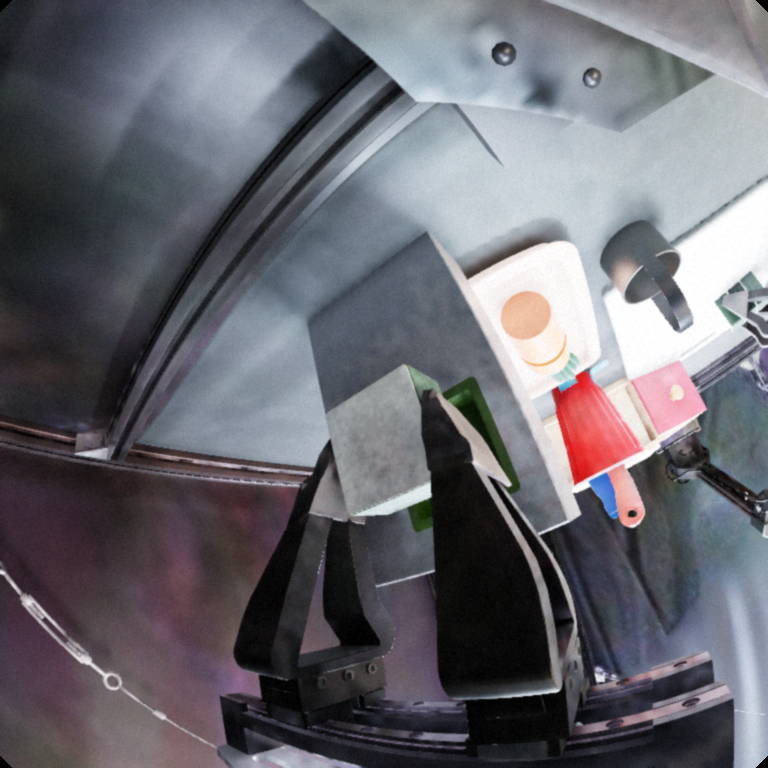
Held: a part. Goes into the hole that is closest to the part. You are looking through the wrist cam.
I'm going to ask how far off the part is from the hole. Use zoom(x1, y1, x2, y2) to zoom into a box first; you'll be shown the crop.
zoom(340, 360, 560, 580)
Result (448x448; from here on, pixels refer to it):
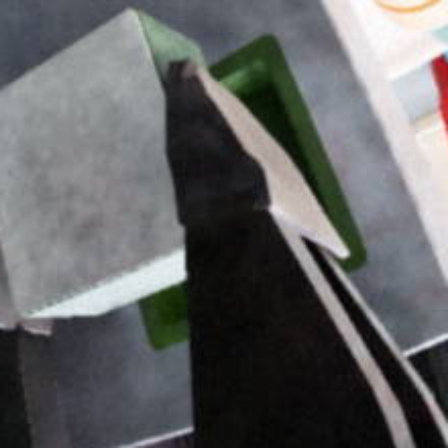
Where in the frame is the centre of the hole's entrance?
(214, 194)
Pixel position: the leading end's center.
(146, 181)
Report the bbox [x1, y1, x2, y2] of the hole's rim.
[106, 56, 343, 328]
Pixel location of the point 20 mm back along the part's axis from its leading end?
(77, 166)
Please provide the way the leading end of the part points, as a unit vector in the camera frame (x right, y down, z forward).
[0.59, 0.26, 0.77]
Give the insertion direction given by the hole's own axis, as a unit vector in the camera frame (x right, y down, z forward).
[0.59, 0.26, 0.77]
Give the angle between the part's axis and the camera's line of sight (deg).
32°
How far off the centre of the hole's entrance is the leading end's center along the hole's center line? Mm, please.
12.5 mm
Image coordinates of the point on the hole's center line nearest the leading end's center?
(180, 187)
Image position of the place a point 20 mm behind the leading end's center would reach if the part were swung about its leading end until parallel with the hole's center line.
(77, 166)
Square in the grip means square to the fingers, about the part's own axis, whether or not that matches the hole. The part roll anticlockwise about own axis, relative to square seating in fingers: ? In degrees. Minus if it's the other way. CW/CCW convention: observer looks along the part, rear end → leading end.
4
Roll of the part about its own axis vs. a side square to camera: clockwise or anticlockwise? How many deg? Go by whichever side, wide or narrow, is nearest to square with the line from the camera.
anticlockwise, 34°
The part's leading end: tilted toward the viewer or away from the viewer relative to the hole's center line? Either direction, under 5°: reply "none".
none
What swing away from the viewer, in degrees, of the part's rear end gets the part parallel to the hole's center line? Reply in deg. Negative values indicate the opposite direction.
0
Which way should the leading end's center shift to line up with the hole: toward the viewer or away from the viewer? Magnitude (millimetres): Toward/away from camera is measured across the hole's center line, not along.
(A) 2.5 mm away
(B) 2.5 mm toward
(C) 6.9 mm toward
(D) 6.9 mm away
C
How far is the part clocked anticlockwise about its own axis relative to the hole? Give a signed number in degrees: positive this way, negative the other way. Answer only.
-1
